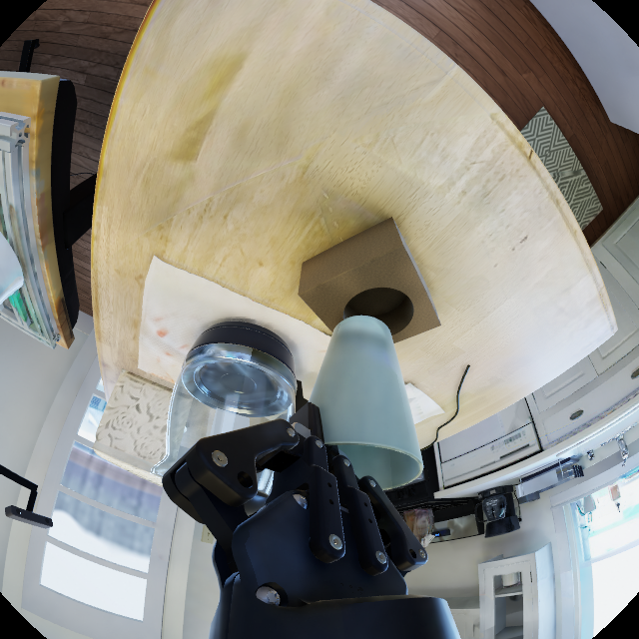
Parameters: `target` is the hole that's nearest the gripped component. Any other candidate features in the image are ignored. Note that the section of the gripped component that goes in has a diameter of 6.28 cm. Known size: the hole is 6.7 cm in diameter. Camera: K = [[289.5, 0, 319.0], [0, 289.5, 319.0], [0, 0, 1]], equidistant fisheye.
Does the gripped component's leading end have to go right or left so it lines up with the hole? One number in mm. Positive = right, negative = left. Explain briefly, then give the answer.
Leading end at (361, 338), hole at (378, 315)
Gap along the axis ≈ 18.4 mm
Pushed straight in, it lands at (360, 323)
Its miss has a component of 19.2 px left
Scale that way ≈ 1.05 px/mm
Offset = 19.2 / 1.05 = 18.3 mm
So: 18.3
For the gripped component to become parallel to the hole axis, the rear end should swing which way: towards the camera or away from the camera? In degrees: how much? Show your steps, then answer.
Leading end at (361, 338)
50 mm back along its center line: (360, 380)
If it were straight, that would be at (365, 385)
The difference has a component of 4.1 px towards the camera
At about 0.65 px/mm, that's 4.1 / 0.65 = 6.3 mm
Its rear end leans asin(6.3 / 50) = 7° that way, so its leading end points away from the camera
So: 7° away
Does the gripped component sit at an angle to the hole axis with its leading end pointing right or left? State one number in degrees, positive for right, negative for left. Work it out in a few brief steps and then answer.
Leading end at (361, 338)
50 mm back along its center line: (360, 380)
If it were straight, that would be at (365, 385)
The difference has a component of 4.4 px left
At about 1.25 px/mm, that's 4.4 / 1.25 = 3.5 mm
Its rear end leans asin(3.5 / 50) = 4° that way, so its leading end points right
So: 4
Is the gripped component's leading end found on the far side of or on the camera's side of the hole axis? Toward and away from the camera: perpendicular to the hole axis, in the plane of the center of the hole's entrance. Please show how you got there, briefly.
Leading end at (361, 338), hole at (378, 315)
Gap along the axis ≈ 18.4 mm
Pushed straight in, it lands at (360, 323)
Its miss has a component of 6.1 px away from the camera
Scale that way ≈ 0.73 px/mm
Offset = 6.1 / 0.73 = 8.4 mm
So: Far side
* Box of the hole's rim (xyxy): [343, 287, 413, 338]
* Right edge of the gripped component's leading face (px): (391, 336)
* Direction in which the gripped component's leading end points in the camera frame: [0.13, -0.63, 0.77]
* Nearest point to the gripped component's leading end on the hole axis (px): (381, 329)
